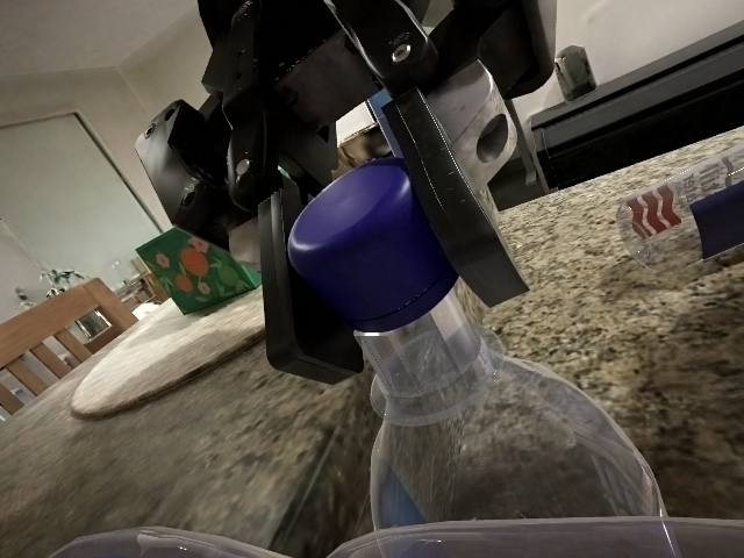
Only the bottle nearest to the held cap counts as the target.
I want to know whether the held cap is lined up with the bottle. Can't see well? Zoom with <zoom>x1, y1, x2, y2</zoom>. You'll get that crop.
<zoom>330, 130, 550, 350</zoom>
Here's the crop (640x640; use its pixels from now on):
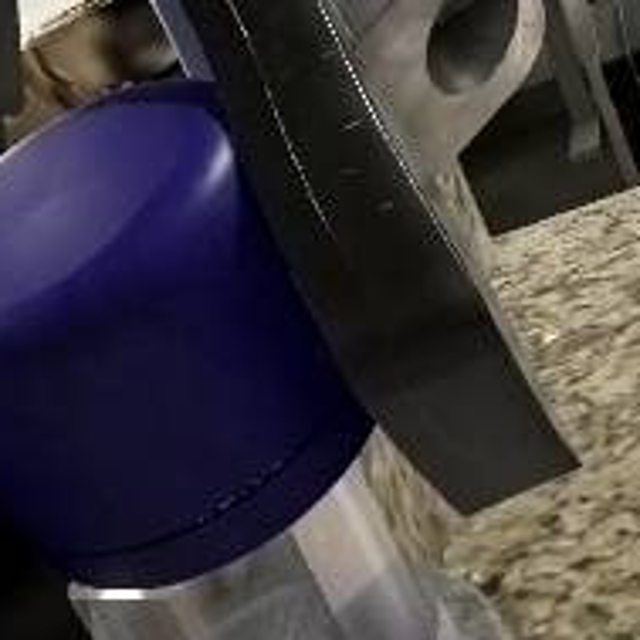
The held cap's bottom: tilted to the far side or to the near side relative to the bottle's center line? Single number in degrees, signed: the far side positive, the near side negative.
14.5
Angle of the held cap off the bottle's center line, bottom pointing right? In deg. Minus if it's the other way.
7.8
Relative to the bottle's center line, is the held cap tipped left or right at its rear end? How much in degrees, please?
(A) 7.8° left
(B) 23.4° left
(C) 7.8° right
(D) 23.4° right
A
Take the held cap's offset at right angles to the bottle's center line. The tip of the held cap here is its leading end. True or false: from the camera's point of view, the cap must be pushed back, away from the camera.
True
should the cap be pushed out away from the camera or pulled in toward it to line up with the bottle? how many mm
pushed out away from the camera, 1 mm
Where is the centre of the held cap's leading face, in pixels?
(202, 425)
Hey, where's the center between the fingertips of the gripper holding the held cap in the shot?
(212, 580)
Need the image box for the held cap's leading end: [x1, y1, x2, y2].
[32, 280, 396, 594]
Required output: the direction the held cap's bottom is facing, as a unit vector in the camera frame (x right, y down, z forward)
[0.53, 0.65, 0.54]
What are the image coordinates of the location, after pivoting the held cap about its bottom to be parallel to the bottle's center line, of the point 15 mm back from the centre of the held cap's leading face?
(104, 238)
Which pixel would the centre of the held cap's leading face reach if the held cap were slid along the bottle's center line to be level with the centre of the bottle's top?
(237, 490)
